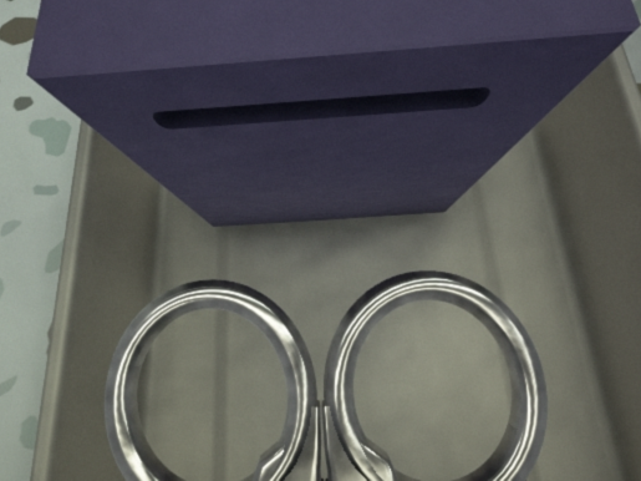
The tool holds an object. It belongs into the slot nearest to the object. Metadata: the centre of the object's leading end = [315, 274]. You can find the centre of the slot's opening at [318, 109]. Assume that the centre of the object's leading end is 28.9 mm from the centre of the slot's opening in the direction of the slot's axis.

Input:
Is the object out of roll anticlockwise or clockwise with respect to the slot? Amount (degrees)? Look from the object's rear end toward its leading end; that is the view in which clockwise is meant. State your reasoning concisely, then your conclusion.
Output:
Across its leading end, its midline runs from [169, 280] to [466, 268]
Matched to the slot, that would run from [169, 280] to [467, 268]
So it's rolled about 1° clockwise
So: Clockwise, 1°

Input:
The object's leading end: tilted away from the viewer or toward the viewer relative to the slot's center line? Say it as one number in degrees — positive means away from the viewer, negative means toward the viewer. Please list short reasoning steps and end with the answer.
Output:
If it were straight, the object would be seen about 84° from end-on
It's seen about 90° from end-on
Its rear end leans 90 - 84 = 6° away from the viewer, so its leading end points toward the viewer
So: -6

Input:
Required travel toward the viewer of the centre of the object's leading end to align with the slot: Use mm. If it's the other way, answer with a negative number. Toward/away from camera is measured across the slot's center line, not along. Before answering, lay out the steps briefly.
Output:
Leading end at [315, 274], slot at [318, 109]
Gap along the axis ≈ 28.9 mm
Pushed straight in, it lands at [304, 85]
Its miss has a component of 24.9 px toward the viewer
Scale that way ≈ 3.12 px/mm
Offset = 24.9 / 3.12 = 8.0 mm
So: -8.0

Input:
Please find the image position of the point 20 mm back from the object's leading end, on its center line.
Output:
[323, 442]

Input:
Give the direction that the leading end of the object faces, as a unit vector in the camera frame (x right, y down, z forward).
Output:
[-0.04, -0.98, 0.22]

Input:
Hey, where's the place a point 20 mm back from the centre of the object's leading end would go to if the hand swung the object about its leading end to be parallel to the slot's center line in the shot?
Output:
[325, 448]

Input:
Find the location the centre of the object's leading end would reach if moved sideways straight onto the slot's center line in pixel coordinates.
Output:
[329, 279]

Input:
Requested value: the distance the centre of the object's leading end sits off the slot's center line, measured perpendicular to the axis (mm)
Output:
8.2 mm
